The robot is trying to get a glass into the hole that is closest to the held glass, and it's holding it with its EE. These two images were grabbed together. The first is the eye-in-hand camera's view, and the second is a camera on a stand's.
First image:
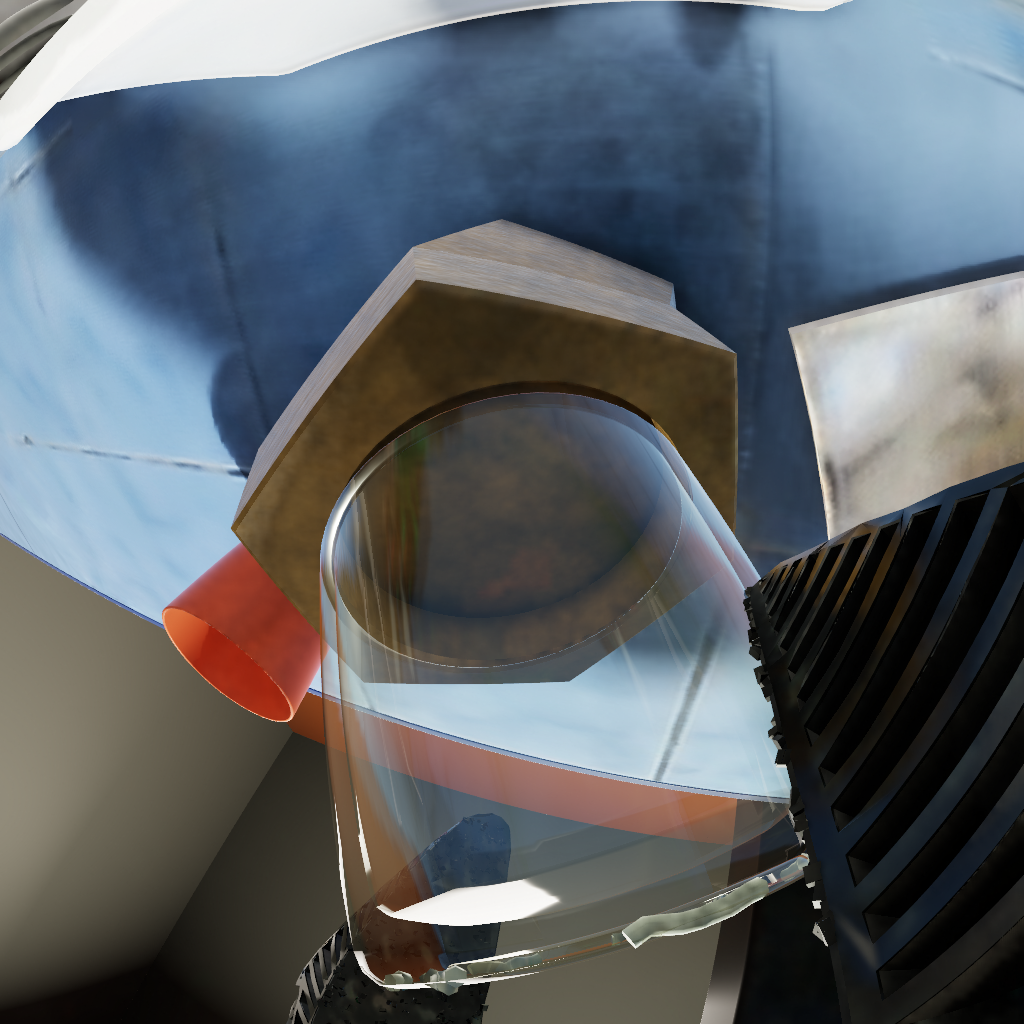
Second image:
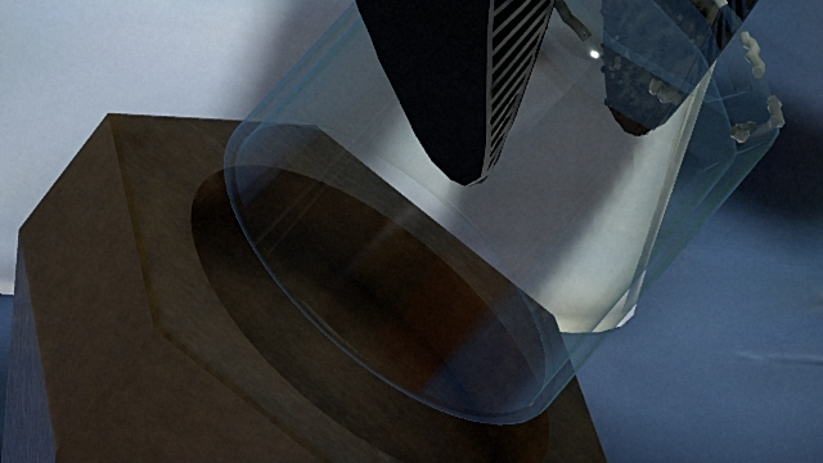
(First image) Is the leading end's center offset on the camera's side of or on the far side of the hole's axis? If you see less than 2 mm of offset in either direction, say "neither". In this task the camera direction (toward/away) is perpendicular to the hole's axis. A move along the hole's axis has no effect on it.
camera's side
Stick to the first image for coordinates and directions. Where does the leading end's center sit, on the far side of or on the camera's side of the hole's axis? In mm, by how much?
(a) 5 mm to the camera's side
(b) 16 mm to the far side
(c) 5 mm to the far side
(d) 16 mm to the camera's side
a
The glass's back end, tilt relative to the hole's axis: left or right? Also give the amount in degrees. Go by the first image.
1.1° right
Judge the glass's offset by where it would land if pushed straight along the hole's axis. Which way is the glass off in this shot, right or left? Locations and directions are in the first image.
It's off to the left.
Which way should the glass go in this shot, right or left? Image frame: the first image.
It should go right.
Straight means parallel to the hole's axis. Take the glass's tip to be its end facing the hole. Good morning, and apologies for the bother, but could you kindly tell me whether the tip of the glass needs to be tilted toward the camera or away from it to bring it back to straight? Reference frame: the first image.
Away
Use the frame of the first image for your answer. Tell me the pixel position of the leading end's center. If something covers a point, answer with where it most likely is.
(516, 565)
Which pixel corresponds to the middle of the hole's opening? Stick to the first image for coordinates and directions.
(519, 551)
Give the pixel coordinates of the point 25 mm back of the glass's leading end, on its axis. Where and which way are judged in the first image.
(550, 673)
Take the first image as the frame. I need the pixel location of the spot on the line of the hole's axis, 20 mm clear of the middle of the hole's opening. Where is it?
(540, 624)
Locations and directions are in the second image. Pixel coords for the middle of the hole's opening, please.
(373, 320)
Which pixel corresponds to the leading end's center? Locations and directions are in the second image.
(392, 266)
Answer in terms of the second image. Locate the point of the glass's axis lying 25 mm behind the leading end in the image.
(478, 170)
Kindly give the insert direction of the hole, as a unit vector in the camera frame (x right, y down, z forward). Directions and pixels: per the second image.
[-0.58, 0.70, 0.41]
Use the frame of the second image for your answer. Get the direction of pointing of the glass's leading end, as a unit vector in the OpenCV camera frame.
[-0.60, 0.67, 0.43]
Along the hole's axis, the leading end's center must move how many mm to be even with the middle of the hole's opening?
9 mm
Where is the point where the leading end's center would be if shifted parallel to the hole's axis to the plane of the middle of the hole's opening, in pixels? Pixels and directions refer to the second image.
(364, 300)
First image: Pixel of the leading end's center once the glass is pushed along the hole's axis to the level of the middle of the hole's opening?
(508, 535)
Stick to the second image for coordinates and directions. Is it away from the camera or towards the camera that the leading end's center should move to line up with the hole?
towards
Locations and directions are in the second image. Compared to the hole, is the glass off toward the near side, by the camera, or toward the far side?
Toward the far side, 4 mm.
